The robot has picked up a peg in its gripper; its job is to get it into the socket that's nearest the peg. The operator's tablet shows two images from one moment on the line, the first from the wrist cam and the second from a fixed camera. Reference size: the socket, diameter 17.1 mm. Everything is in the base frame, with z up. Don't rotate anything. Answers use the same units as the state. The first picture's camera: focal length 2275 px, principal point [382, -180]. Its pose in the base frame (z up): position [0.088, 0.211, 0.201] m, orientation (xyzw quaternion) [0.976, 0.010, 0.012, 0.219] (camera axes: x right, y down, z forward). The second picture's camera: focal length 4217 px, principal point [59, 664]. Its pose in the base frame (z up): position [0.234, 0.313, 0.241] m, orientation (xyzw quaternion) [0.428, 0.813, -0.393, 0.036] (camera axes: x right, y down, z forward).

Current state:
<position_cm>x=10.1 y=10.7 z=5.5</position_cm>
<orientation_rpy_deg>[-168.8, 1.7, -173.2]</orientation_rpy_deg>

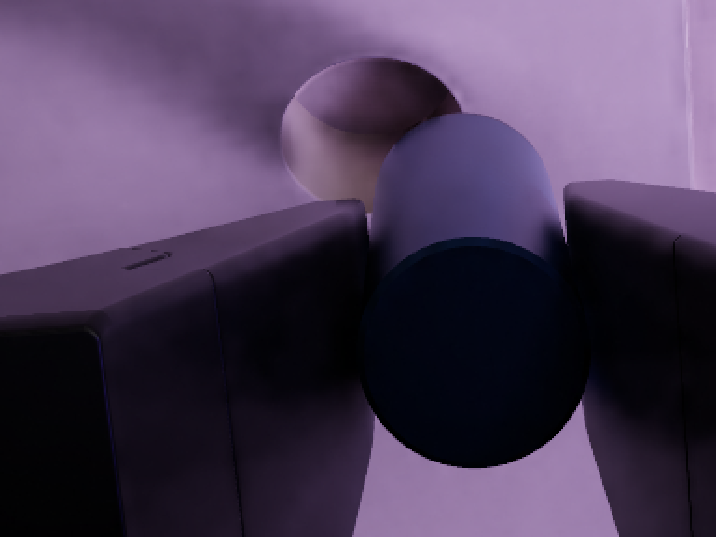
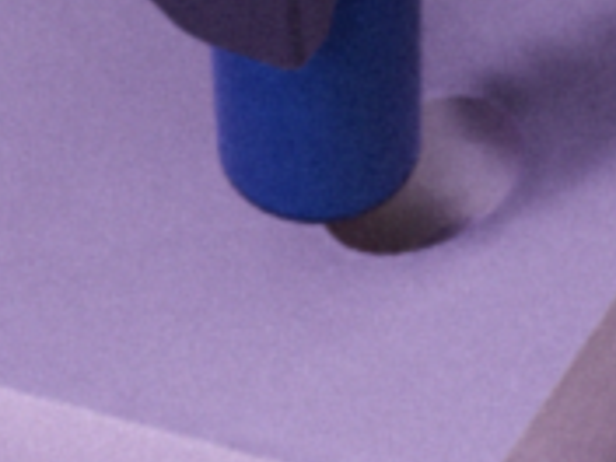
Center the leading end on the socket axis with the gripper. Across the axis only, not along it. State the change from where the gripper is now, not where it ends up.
x=-0.8 y=-0.1 z=0.0
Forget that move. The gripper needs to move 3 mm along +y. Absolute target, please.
x=10.1 y=11.0 z=5.5
